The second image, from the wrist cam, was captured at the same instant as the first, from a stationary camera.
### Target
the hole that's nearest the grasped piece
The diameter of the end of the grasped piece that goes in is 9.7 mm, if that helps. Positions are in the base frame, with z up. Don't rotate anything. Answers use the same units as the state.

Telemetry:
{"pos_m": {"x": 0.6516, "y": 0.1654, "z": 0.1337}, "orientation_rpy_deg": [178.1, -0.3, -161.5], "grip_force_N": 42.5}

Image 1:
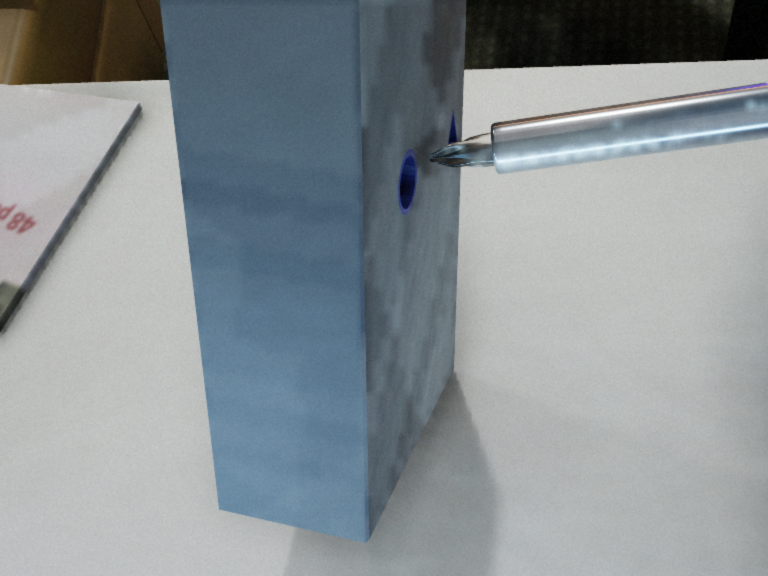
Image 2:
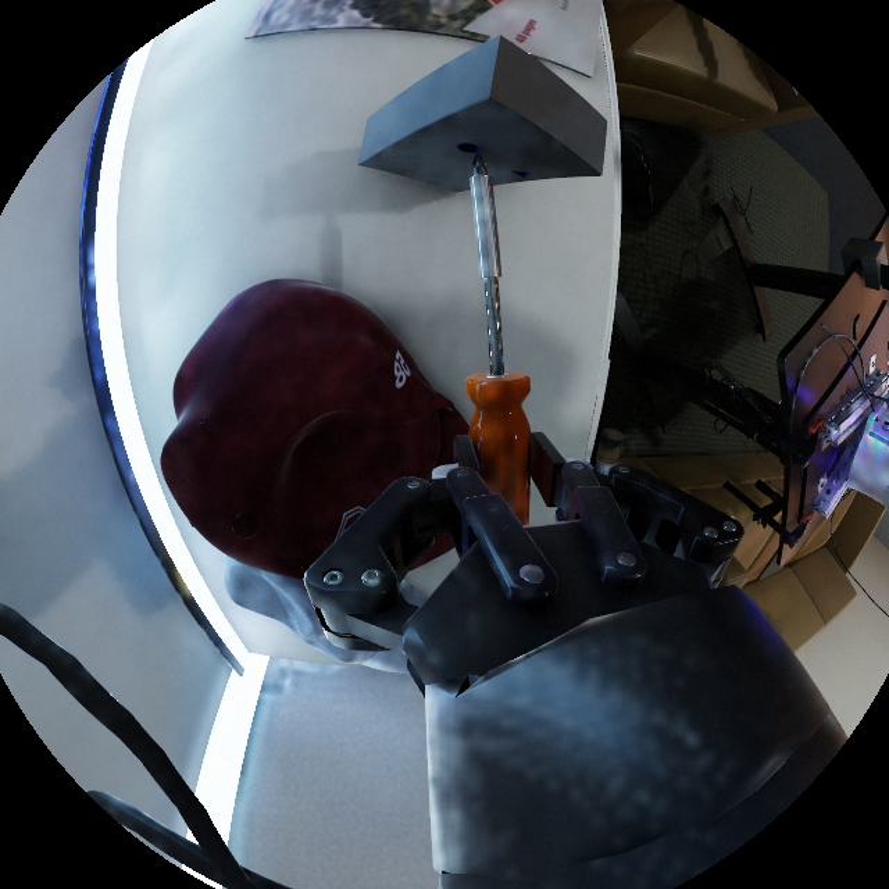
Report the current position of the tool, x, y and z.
{"x": 0.6516, "y": 0.1654, "z": 0.1337}
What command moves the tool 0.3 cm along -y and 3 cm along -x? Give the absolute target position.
{"x": 0.6216, "y": 0.1624, "z": 0.1337}
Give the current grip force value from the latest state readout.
42.5 N
